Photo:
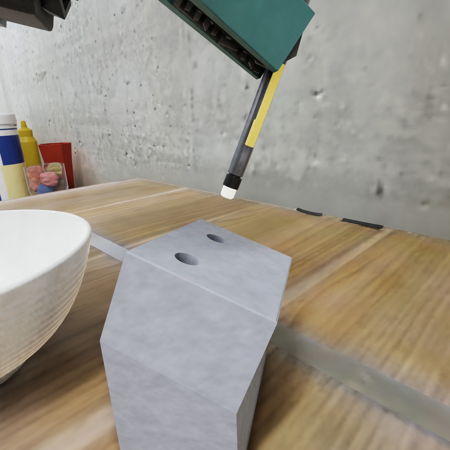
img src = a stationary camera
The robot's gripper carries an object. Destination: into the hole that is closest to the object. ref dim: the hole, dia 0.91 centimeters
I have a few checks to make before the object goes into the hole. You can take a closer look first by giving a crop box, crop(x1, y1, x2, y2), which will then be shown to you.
crop(140, 130, 290, 280)
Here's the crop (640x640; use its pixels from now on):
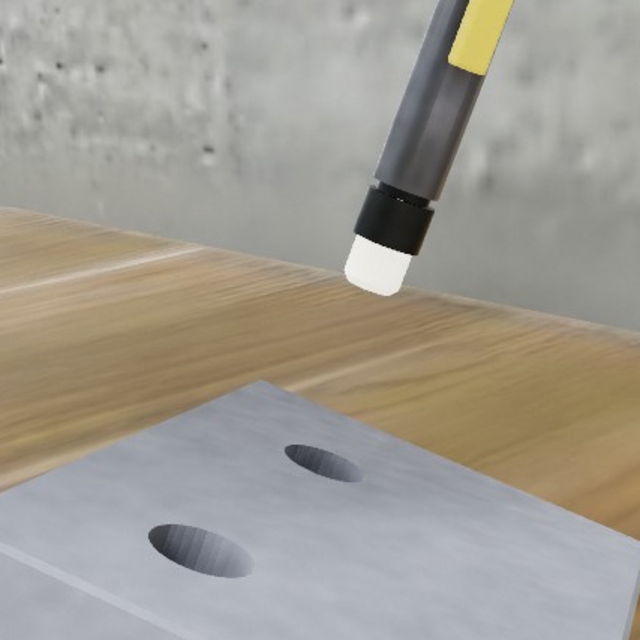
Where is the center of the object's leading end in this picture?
[368, 287]
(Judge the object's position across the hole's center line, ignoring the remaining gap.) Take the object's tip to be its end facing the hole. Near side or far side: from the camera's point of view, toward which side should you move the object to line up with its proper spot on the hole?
Near side
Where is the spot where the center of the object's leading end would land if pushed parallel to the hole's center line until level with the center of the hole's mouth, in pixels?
[312, 442]
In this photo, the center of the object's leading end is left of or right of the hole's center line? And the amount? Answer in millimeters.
Left, 2.0 mm
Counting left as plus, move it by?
-2.0 mm
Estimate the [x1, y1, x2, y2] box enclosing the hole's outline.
[284, 444, 365, 482]
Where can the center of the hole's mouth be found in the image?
[325, 463]
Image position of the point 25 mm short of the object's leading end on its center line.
[454, 58]
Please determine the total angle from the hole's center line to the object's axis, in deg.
1 degree
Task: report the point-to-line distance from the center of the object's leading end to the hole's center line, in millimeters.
6.0 mm
